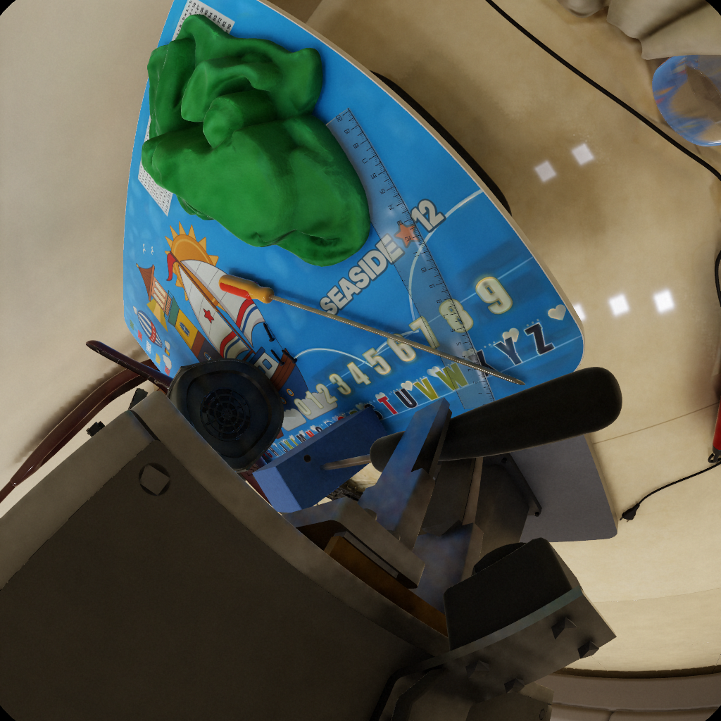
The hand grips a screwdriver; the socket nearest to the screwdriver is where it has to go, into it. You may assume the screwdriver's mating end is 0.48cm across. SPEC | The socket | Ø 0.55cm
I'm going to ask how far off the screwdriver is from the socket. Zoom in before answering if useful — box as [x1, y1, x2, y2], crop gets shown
[270, 410, 370, 510]
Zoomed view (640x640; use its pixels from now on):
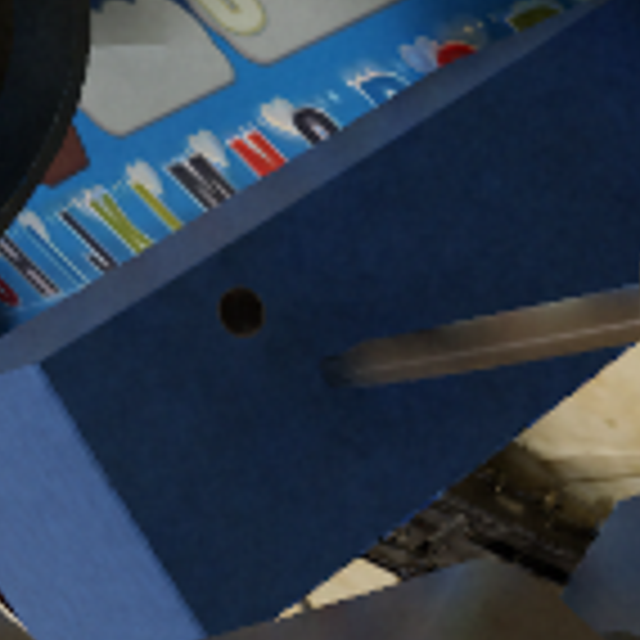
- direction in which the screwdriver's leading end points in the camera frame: [-0.53, 0.34, 0.78]
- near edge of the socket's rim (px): (220, 317)
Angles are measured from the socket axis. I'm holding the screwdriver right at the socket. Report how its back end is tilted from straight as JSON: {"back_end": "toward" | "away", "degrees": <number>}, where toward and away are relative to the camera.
{"back_end": "toward", "degrees": 2}
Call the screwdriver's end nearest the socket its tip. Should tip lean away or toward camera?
toward
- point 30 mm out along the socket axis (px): (367, 274)
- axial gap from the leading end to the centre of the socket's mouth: 16.3 mm
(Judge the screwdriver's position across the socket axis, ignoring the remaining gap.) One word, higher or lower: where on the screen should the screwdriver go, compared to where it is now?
higher
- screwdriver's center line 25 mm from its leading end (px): (435, 352)
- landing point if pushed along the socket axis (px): (258, 385)
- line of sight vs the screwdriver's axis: 26 degrees
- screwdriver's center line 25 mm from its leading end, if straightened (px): (442, 344)
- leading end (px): (324, 371)
